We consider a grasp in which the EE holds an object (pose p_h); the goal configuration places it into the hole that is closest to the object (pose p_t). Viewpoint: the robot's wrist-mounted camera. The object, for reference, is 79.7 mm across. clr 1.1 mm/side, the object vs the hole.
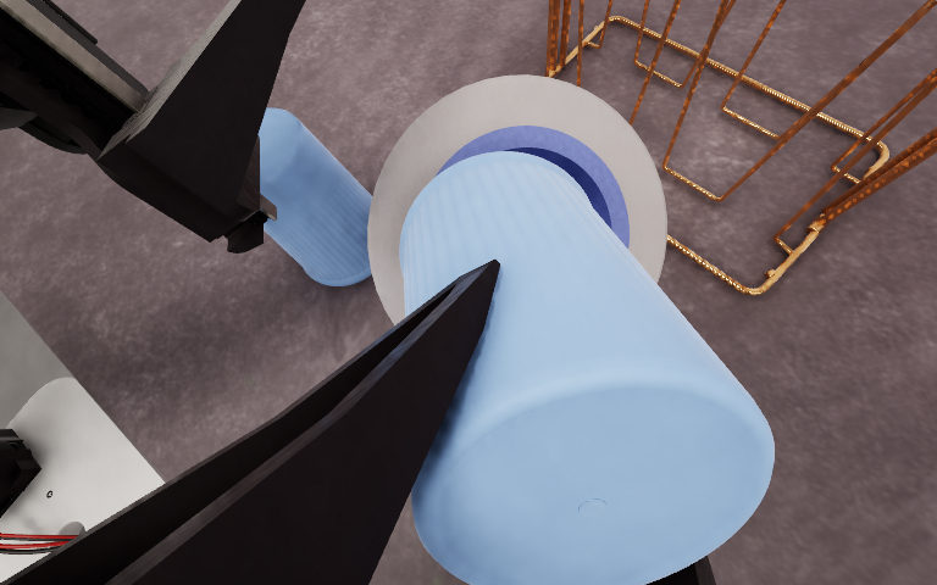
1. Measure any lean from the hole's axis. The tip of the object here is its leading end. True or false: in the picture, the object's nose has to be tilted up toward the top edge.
False
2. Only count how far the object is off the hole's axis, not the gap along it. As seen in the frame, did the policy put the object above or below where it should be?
Below
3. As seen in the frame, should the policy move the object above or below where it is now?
Above
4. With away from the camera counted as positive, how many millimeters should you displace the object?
15.7 mm
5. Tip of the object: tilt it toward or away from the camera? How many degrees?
Toward, 2°
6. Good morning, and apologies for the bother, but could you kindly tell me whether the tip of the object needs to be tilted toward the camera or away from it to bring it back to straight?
Toward
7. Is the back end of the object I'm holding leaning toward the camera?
Yes.
